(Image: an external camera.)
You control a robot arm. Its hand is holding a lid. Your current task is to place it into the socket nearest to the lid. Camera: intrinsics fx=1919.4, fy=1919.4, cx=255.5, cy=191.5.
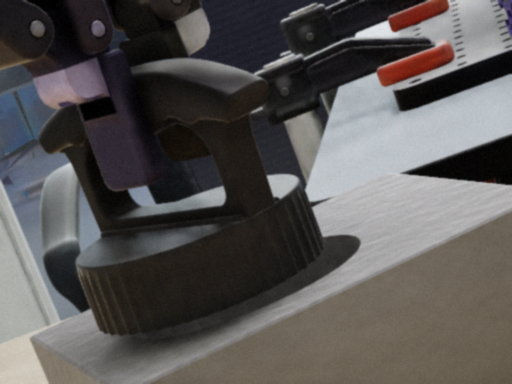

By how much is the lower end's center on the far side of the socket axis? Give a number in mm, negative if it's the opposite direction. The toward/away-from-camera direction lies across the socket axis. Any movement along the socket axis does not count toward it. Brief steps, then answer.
Lower end at (211, 285), socket at (244, 285)
Gap along the axis ≈ 5.0 mm
Pushed straight in, it lands at (218, 301)
Its miss has a component of 4.5 px nearer to the camera
Scale that way ≈ 0.72 px/mm
Offset = 4.5 / 0.72 = 6.2 mm
So: -6.2
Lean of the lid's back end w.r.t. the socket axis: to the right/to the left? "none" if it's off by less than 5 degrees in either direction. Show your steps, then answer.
Lower end at (211, 285)
50 mm back along its center line: (150, 122)
If it were straight, that would be at (145, 123)
The difference has a component of 4.6 px to the right
At about 3.57 px/mm, that's 4.6 / 3.57 = 1.3 mm
Its back end leans asin(1.3 / 50) = 1° that way, so its lower end points to the left
So: none
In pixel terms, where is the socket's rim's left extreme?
(129, 332)
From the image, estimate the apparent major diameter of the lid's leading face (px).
242 px
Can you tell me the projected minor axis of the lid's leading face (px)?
53 px
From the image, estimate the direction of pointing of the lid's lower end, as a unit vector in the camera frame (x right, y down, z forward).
[0.34, 0.92, 0.18]
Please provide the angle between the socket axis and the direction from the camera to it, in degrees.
78 degrees
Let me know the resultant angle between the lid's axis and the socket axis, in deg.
2 degrees
